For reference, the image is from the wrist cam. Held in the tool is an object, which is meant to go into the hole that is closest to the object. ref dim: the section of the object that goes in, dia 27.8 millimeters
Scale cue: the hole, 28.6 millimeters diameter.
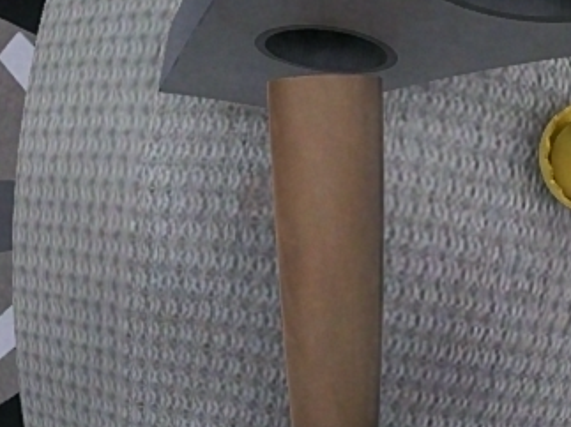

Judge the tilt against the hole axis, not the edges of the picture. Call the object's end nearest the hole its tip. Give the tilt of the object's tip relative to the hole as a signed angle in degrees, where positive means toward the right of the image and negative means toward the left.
-9°
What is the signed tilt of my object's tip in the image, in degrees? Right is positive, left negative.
-9°
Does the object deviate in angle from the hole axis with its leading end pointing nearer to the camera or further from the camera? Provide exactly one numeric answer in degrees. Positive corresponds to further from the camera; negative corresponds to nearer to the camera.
-12
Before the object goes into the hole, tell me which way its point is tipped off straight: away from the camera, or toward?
Toward
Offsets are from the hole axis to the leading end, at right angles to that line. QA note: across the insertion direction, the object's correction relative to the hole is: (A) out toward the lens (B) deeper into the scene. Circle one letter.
A
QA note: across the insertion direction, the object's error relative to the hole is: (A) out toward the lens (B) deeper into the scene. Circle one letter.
B
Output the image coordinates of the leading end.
(324, 78)
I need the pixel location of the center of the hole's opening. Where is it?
(326, 52)
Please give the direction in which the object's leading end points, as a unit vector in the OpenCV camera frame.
[-0.04, -0.92, -0.40]
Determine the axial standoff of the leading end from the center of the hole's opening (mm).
5.4
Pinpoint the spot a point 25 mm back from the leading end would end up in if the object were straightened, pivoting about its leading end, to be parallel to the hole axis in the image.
(311, 179)
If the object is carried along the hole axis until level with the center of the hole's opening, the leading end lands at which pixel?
(327, 58)
